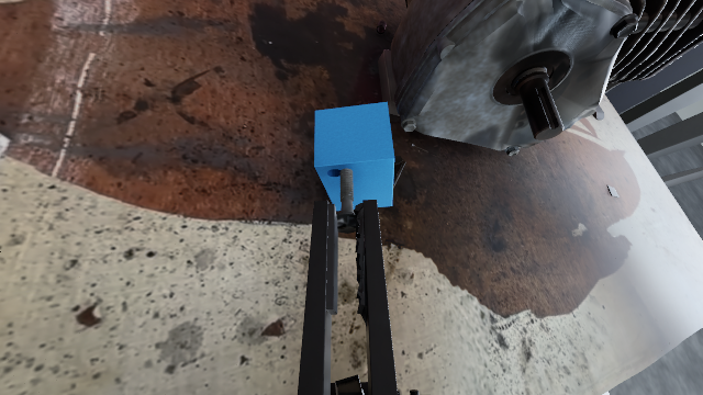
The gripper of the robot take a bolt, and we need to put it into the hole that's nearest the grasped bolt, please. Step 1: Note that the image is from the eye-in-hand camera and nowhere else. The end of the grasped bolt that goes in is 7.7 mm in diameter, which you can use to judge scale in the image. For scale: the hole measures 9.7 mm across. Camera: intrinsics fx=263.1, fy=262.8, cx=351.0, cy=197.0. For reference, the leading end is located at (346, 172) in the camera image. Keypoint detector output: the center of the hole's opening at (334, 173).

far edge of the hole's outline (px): (335, 176)
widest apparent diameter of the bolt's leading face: 13 px
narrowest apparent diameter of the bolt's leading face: 7 px
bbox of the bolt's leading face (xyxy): [339, 168, 352, 175]
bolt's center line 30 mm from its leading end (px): (347, 217)
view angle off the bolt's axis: 57°
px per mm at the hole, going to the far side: 0.8
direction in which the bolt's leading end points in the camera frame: [-0.02, -0.88, 0.47]
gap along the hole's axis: 2 mm
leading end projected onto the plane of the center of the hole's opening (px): (346, 169)
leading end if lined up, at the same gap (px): (334, 175)
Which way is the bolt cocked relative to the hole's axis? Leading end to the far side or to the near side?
far side
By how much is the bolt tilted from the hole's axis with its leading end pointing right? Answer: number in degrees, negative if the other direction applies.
1
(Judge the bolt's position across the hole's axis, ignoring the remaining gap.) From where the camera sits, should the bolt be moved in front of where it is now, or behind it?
behind
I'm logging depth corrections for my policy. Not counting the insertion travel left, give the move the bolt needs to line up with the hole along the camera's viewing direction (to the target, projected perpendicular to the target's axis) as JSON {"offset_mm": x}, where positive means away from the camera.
{"offset_mm": 4}
